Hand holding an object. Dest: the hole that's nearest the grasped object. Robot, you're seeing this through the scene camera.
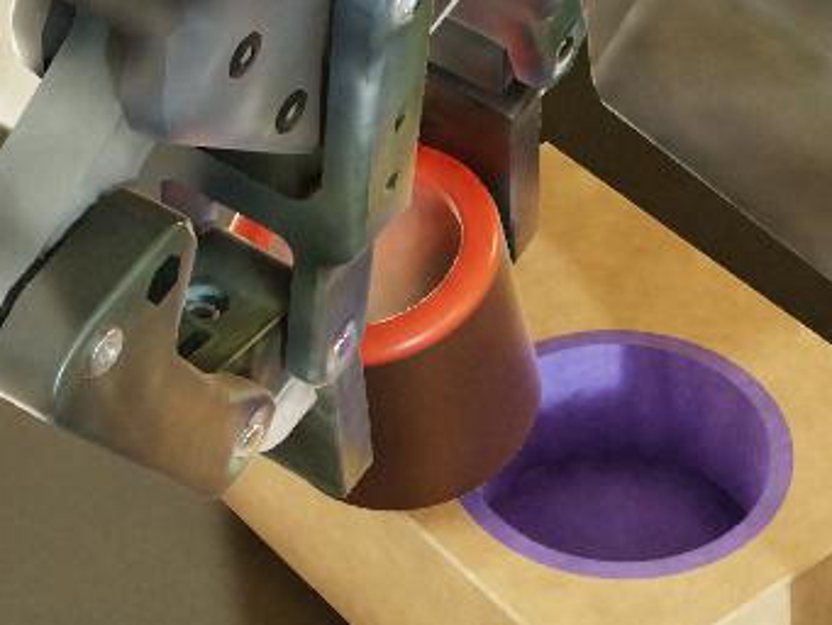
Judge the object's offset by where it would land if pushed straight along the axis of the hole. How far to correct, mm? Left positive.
-29.7 mm
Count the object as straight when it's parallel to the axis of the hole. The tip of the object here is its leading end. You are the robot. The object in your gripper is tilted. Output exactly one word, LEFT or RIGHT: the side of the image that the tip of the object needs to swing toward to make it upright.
LEFT
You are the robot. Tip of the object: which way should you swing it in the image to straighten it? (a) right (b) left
b
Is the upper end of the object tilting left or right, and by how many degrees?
Left, 8 degrees
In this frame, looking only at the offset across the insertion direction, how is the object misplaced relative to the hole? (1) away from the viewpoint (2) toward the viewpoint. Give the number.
1
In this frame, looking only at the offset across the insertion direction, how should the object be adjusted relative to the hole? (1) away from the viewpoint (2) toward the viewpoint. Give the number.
2
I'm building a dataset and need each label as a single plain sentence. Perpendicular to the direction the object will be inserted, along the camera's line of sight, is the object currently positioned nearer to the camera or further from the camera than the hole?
It is positioned further from the camera.
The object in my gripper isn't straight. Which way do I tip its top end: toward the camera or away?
Away from the camera.
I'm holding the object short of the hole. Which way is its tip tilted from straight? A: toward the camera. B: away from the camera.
B
